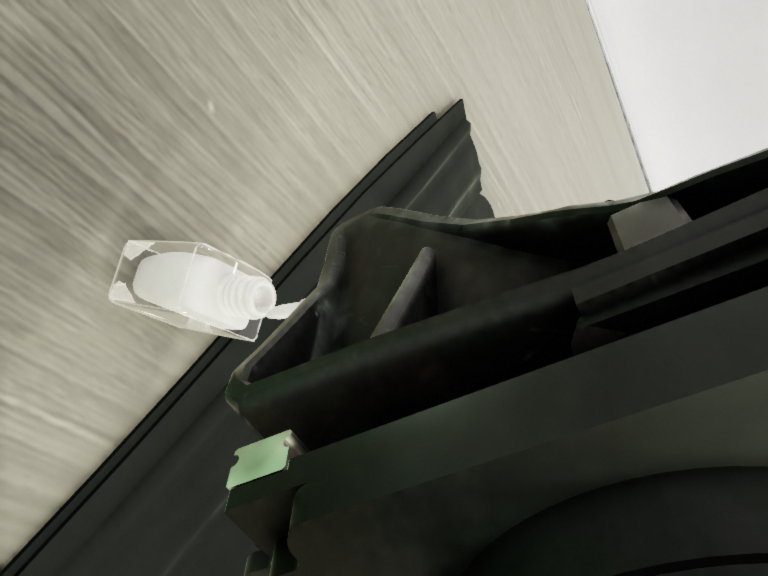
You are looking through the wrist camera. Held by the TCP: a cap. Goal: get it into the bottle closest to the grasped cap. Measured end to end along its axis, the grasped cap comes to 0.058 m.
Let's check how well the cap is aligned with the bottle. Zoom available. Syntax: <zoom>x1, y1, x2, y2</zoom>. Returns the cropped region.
<zoom>210, 260, 310, 360</zoom>
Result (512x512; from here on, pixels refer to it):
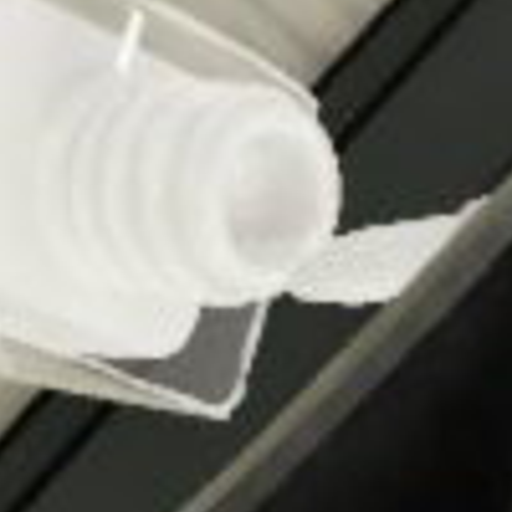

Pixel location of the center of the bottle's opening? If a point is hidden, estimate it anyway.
[275, 199]

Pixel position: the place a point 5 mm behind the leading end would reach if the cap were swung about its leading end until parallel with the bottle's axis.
[373, 289]

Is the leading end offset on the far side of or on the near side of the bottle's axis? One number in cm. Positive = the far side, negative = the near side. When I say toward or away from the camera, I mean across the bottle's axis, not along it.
-0.19

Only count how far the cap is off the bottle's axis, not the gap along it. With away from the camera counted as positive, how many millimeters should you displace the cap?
1.9 mm

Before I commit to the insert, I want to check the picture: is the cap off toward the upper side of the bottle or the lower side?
It's off toward the lower side in the picture.

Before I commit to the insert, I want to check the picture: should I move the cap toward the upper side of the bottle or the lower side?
Move it toward the upper side in the picture.

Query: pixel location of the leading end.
[300, 280]

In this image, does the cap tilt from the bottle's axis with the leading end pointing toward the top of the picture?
No

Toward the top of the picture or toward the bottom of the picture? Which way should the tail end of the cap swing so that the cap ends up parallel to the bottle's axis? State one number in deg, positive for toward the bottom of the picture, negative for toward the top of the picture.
15

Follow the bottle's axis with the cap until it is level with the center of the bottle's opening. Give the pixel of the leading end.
[240, 271]

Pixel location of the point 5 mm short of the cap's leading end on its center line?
[375, 264]

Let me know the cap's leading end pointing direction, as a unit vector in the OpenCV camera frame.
[-0.84, 0.18, 0.52]

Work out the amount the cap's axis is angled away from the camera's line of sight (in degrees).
50

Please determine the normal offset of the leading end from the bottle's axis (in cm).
0.44
